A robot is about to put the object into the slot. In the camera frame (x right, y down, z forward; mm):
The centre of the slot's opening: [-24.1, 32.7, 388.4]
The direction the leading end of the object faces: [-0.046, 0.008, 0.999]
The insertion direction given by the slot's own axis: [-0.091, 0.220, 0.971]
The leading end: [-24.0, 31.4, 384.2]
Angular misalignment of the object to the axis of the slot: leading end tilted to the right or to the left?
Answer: Right

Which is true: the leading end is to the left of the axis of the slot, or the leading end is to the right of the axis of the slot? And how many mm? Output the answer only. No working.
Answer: Left, 0.2 mm

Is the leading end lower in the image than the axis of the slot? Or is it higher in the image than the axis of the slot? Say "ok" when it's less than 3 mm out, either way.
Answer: ok

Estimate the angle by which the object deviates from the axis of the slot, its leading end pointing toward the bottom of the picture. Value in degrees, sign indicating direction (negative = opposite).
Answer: -12
